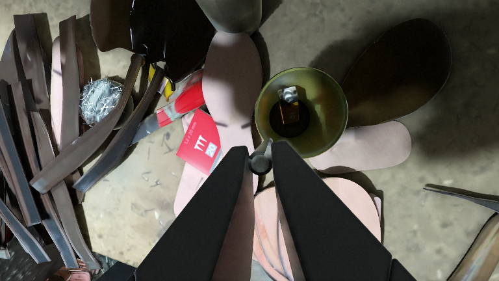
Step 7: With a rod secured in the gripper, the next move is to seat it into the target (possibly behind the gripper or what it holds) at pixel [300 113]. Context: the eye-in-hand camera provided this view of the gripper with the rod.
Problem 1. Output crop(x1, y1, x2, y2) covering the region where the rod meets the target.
crop(160, 50, 390, 280)
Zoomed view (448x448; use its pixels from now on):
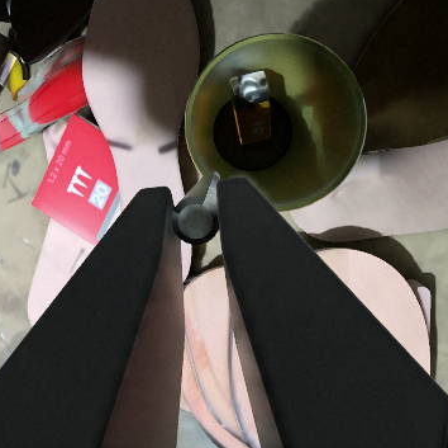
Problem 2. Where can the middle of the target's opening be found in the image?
[274, 123]
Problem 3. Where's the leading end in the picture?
[212, 176]
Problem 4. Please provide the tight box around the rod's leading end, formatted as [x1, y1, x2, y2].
[205, 169, 220, 184]
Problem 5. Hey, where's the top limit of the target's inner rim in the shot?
[275, 36]
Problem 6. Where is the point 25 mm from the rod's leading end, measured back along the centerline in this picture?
[211, 179]
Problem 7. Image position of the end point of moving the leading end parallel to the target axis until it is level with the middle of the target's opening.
[212, 176]
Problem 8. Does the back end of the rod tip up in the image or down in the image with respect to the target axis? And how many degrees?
1° up
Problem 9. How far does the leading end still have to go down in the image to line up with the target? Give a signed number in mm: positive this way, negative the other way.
-21.9
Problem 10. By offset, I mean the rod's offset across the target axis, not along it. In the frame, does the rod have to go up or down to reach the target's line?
It has to go up in the frame.
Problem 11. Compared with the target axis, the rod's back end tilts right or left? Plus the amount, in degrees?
0°
